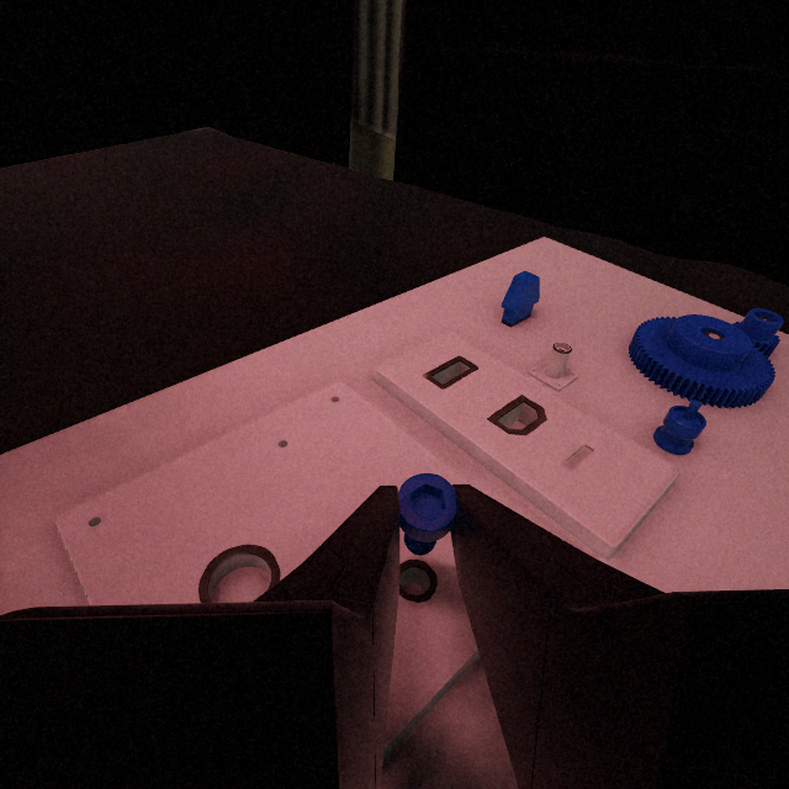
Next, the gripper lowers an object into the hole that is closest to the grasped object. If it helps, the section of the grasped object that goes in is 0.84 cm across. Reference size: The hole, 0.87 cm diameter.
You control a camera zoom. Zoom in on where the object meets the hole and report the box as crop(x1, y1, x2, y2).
crop(310, 410, 550, 650)
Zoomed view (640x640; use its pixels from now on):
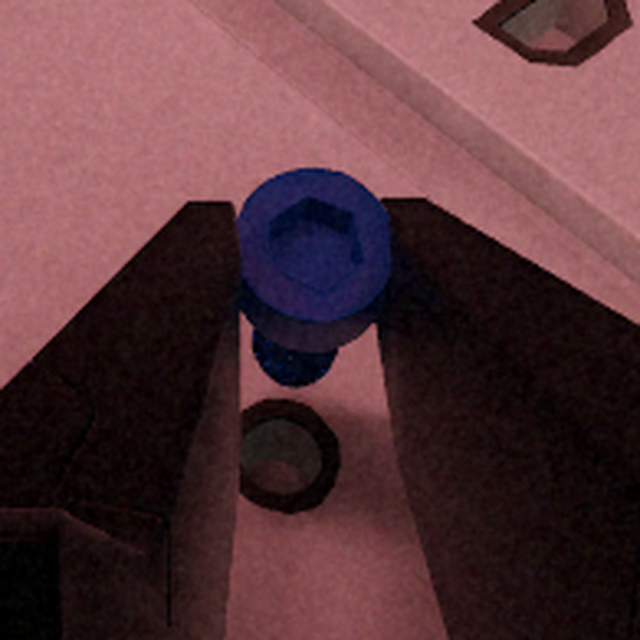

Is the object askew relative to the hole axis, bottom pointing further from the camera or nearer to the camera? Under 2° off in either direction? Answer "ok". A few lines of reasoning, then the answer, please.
If it were straight, the object would be seen about 33° from end-on
It's seen about 16° from end-on
Its back end leans 33 - 16 = 17° nearer to the camera, so its bottom points further from the camera
Answer: further

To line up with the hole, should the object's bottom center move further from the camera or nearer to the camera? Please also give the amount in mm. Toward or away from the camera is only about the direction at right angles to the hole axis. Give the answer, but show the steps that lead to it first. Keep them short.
Bottom at (293, 344), hole at (281, 453)
Gap along the axis ≈ 19.9 mm
Pushed straight in, it lands at (277, 448)
Its miss has a component of 4.0 px further from the camera
Scale that way ≈ 8.77 px/mm
Offset = 4.0 / 8.77 = 0.5 mm
Answer: 0.5 mm nearer
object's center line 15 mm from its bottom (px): (304, 295)
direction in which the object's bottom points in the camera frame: [-0.02, 0.54, 0.84]
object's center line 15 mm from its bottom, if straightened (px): (308, 250)
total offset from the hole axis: 0.7 mm
